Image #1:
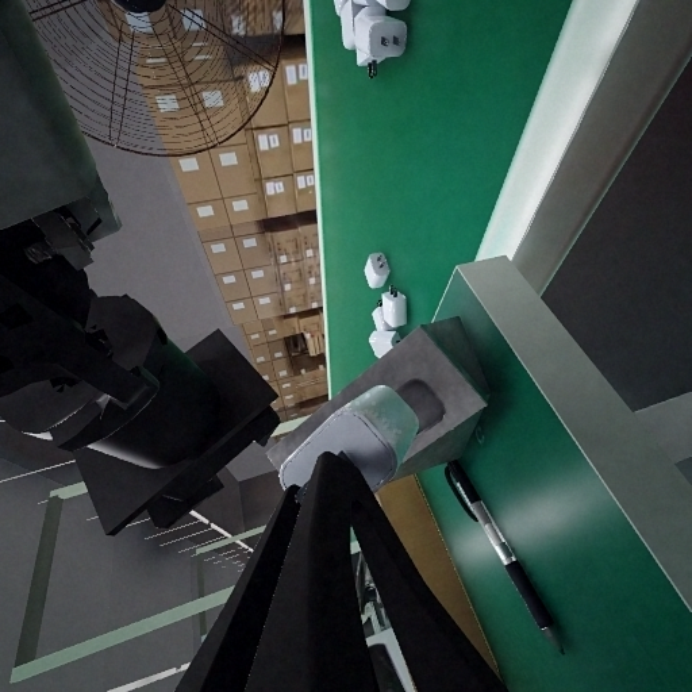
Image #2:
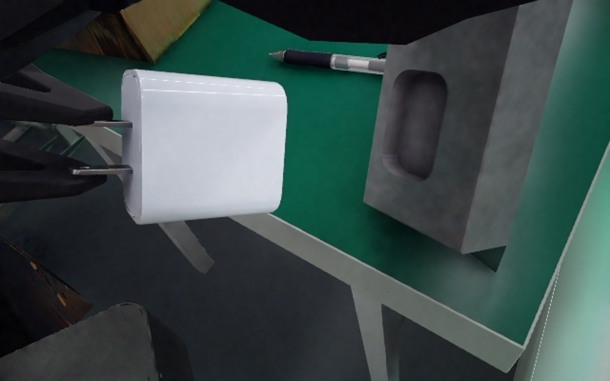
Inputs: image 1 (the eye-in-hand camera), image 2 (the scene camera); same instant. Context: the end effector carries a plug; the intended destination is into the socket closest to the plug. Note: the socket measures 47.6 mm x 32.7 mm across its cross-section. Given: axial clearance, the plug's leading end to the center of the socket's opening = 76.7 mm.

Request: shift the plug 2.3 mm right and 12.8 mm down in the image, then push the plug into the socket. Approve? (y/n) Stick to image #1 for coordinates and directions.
No. Turn the plug 5° clockwise, as seen from its tail end. Then make that move, and guide it straight in.
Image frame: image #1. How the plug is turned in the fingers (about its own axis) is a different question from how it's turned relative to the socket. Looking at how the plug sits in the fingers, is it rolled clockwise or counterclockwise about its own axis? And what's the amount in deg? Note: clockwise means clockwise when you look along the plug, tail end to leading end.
counterclockwise, 6°
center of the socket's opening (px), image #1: [406, 414]
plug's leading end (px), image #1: [371, 430]
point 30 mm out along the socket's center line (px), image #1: [397, 427]
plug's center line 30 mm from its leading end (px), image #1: [347, 456]
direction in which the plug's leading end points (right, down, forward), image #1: [0.36, -0.07, 0.93]
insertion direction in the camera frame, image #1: [0.34, -0.07, 0.94]
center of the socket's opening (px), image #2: [411, 125]
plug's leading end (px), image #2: [266, 146]
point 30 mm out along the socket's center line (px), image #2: [358, 124]
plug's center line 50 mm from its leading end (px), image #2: [101, 146]
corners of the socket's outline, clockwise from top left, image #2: [395, 67], [452, 73], [428, 188], [378, 168]
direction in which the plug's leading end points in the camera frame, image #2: [0.84, -0.06, 0.54]
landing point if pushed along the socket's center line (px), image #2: [427, 146]
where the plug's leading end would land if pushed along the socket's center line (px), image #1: [402, 394]
